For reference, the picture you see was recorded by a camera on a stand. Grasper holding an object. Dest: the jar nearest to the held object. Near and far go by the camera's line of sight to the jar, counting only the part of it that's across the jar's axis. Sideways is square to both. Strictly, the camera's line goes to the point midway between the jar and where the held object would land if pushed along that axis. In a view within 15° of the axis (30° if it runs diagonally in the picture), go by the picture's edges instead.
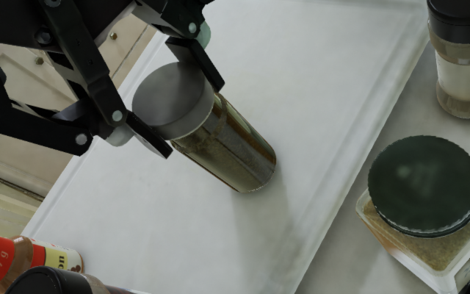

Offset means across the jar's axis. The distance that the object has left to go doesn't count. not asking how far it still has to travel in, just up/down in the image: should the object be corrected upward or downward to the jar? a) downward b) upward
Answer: b
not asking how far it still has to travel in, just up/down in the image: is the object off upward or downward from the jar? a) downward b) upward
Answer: a
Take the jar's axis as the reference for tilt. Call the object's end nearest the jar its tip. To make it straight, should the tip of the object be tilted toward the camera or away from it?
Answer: The tip should be tilted 4.8° toward the camera.
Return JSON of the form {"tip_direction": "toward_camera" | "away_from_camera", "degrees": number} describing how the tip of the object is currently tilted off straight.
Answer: {"tip_direction": "away_from_camera", "degrees": 4.8}
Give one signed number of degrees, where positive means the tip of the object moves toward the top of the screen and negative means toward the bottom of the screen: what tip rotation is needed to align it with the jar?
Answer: 8.4
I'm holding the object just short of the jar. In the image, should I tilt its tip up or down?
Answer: Up
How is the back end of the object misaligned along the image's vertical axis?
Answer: Tilted up
